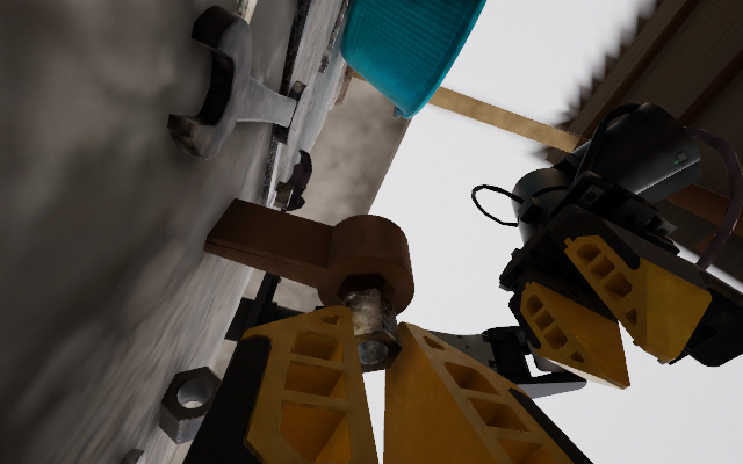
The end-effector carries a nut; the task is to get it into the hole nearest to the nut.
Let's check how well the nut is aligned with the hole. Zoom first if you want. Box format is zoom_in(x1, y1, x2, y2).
zoom_in(270, 230, 420, 380)
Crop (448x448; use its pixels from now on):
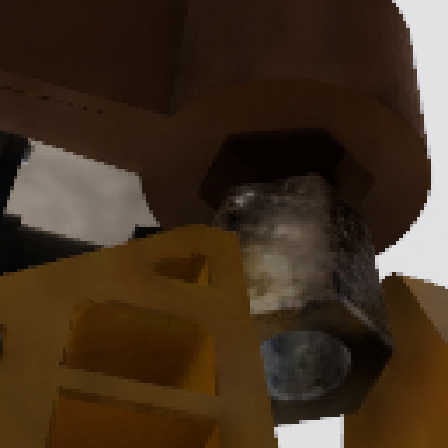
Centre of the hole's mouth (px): x=285, y=187
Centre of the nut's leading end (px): x=284, y=237
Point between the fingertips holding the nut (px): x=290, y=283
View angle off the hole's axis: 47°
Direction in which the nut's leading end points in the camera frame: [-0.09, -0.48, 0.87]
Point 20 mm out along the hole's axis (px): x=282, y=336
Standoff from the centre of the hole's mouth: 2.5 mm
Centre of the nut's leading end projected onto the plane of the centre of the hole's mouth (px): x=284, y=220
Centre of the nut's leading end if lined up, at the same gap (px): x=285, y=203
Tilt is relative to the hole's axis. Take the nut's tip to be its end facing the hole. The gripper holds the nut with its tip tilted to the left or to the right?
The tip is tilted to the left.
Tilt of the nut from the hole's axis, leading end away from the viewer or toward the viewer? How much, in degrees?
Away, 7°
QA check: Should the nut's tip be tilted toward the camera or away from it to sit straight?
The tip should be tilted 7° toward the camera.
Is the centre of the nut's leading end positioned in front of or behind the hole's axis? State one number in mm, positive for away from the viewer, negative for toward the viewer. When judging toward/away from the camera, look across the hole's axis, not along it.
+5.7
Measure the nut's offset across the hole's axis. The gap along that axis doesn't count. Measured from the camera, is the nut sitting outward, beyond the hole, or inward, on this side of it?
Outward
